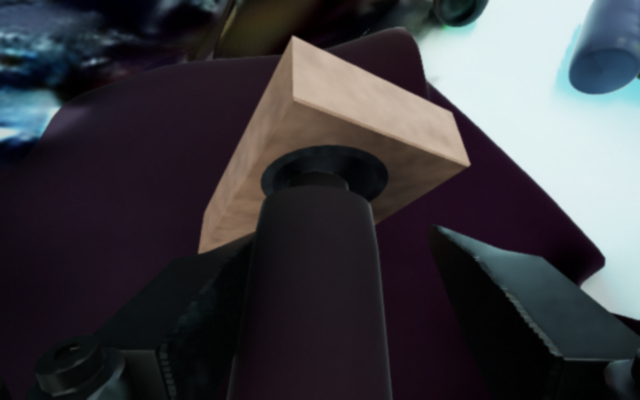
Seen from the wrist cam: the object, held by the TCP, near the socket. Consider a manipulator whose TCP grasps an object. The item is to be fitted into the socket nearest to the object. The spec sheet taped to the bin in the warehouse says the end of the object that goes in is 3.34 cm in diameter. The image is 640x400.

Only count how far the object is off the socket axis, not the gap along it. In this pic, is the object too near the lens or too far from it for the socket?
Too near

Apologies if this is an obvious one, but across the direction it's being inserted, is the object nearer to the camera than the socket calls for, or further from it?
nearer

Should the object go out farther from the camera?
Yes

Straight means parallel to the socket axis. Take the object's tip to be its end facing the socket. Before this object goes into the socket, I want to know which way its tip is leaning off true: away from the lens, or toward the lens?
Toward the lens

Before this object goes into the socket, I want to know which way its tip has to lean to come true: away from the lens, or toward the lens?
Away from the lens

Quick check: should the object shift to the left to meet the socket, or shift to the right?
It should shift to the right.

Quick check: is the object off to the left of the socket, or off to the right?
It's off to the left.

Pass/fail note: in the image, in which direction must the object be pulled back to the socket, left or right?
Right

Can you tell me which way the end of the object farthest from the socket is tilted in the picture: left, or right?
Left

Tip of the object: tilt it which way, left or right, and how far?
4° to the left
